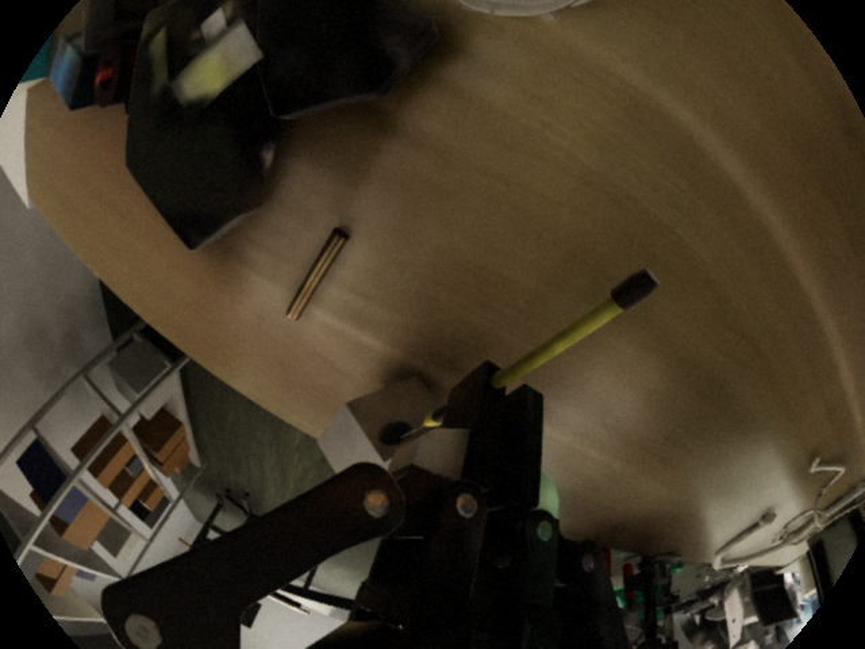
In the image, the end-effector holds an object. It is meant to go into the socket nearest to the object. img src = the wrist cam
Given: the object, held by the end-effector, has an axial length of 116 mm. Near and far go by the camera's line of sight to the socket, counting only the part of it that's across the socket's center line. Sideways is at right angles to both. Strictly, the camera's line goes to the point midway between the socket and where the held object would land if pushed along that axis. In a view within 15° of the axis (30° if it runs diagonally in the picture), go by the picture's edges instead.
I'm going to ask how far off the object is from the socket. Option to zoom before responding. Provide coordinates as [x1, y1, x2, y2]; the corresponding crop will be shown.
[340, 370, 480, 510]
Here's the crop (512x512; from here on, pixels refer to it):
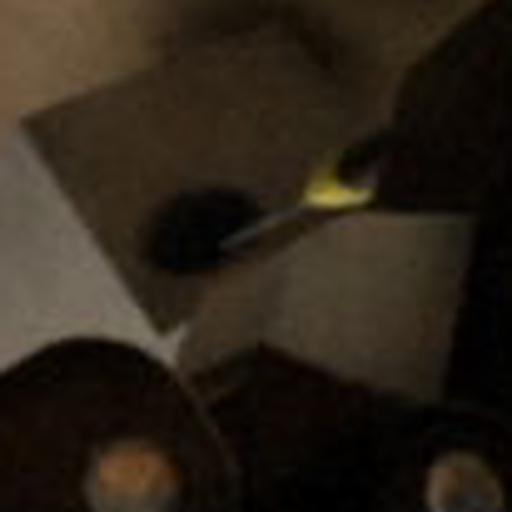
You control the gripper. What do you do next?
Swing the object's back end 6° toward the top of the picture and 10° further from the camera, pivoting on its leading end. Move the object 2.6 mm toward the top of the picture and 5.7 mm further from the camera. Then push it straight in.
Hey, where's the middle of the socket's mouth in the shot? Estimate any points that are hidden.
(203, 231)
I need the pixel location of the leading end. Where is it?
(216, 248)
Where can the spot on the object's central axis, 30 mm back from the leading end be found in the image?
(348, 175)
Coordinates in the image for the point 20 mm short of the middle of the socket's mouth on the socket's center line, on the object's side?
(285, 156)
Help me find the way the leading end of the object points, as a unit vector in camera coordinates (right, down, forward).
[-0.51, 0.51, 0.69]
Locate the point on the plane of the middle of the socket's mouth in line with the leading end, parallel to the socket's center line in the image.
(191, 270)
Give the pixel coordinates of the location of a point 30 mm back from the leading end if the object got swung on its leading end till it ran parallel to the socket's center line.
(356, 123)
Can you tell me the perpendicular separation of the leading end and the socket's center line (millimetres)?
6.2 mm
